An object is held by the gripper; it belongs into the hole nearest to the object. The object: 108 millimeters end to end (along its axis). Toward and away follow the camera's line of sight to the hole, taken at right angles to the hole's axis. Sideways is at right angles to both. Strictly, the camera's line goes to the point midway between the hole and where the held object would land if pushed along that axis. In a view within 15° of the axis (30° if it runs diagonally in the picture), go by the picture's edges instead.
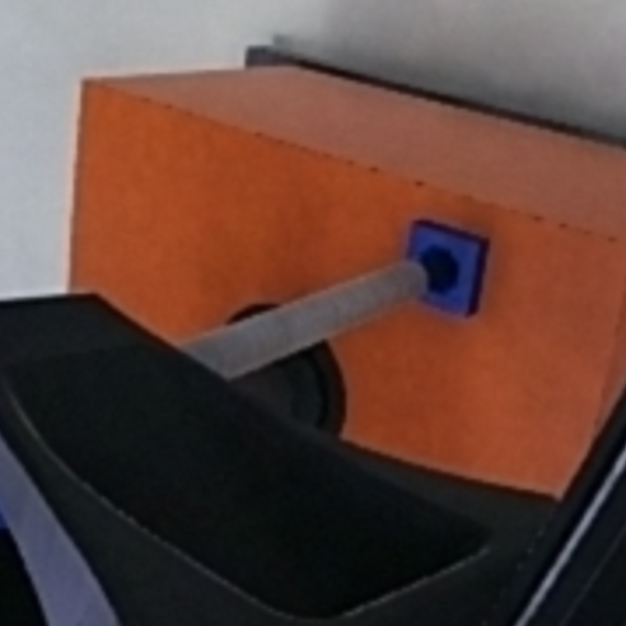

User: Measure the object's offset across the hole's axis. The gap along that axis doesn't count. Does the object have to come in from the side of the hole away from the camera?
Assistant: No
